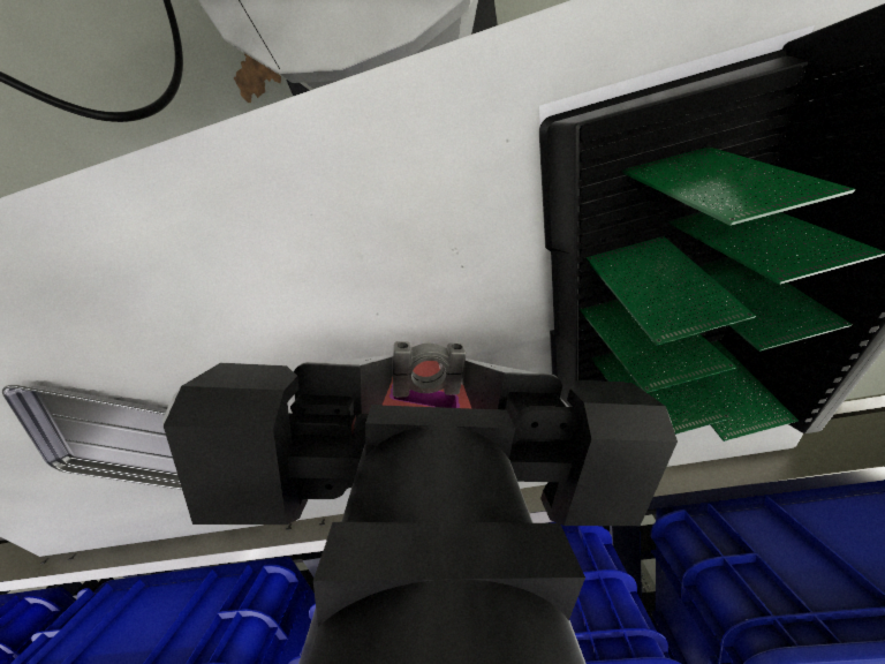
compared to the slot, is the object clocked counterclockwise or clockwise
counterclockwise
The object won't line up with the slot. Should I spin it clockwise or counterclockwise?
Spin it 8° clockwise.
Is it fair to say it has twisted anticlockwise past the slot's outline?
Yes
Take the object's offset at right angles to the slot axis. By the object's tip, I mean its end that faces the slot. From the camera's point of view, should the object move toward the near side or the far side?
Toward the far side.
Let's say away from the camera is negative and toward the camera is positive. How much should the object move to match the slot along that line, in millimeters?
-17.0 mm
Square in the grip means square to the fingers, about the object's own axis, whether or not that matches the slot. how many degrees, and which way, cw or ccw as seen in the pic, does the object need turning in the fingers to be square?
7° cw
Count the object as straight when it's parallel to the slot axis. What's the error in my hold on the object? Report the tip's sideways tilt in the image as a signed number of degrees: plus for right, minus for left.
9°
